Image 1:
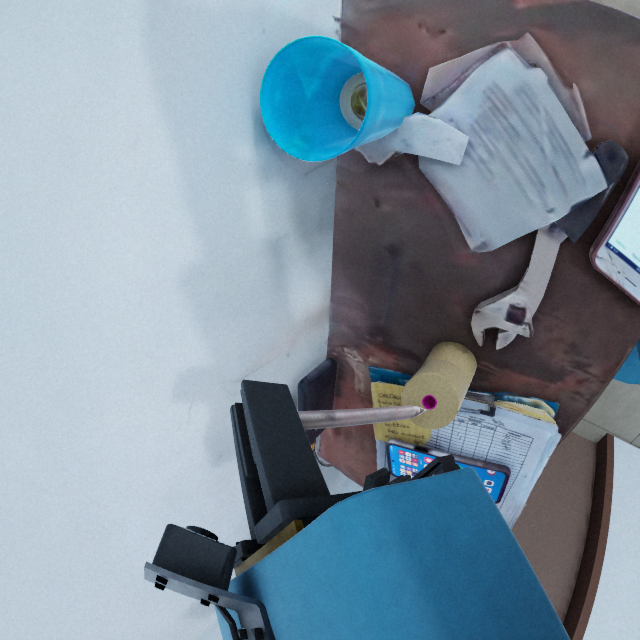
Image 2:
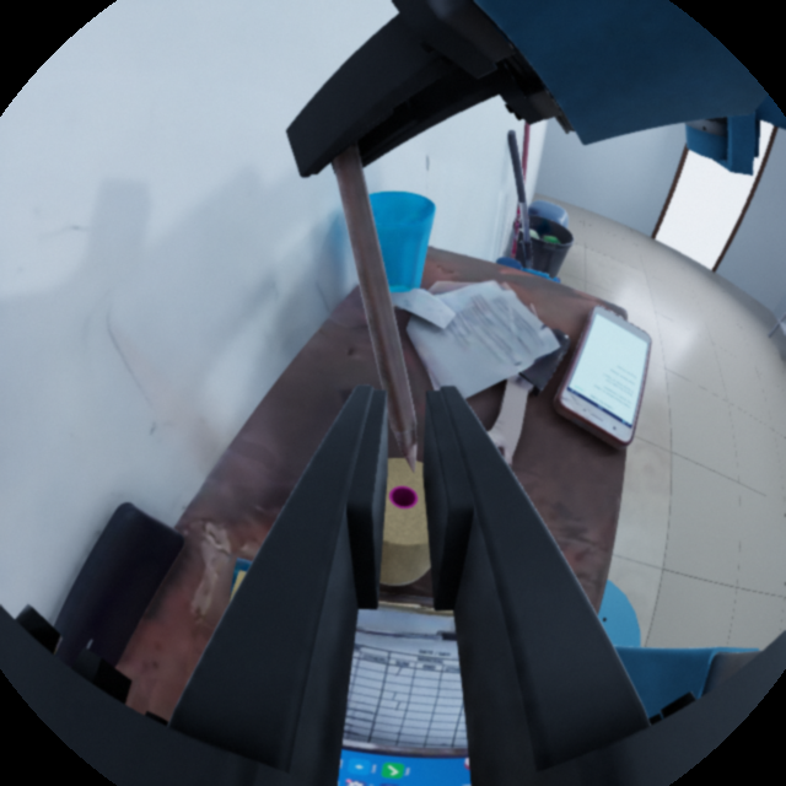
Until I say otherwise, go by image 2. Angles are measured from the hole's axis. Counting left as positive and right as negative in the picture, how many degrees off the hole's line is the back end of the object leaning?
22°
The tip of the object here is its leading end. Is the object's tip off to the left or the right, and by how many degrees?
The right, 22°
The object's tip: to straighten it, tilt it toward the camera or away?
Away, by 13°.
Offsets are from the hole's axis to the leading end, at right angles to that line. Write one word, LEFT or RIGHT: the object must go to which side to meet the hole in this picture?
LEFT
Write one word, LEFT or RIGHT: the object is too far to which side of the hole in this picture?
RIGHT
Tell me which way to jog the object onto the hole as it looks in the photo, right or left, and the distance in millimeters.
Left, 1.6 millimeters
